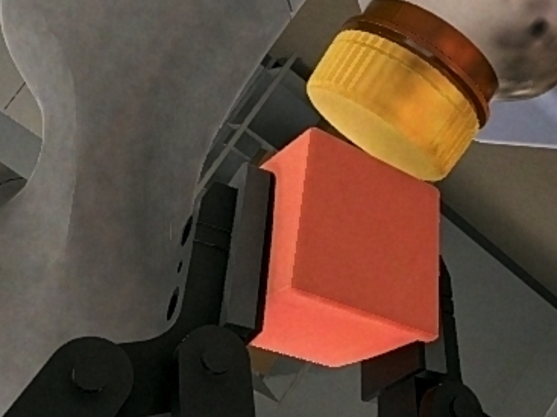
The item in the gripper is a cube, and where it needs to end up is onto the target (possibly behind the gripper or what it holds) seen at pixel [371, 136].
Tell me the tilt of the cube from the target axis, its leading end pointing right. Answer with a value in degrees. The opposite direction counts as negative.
-24.8
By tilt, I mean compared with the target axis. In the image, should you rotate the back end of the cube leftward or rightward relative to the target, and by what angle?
Leftward, 24.8°
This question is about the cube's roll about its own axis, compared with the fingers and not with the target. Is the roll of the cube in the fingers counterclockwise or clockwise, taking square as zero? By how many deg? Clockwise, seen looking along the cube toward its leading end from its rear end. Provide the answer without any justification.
Clockwise, 7.8°
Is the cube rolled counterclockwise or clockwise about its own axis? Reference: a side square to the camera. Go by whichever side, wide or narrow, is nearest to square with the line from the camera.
Clockwise
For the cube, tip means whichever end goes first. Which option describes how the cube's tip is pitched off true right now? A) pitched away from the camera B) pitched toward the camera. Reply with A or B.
A
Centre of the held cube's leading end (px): (331, 188)
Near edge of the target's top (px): (383, 119)
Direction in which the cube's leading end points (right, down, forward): [0.08, -0.88, 0.47]
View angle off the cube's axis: 59.5°
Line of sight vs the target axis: 76.9°
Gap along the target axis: 15.1 mm
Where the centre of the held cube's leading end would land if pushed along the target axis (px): (368, 135)
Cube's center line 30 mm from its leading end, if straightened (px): (256, 297)
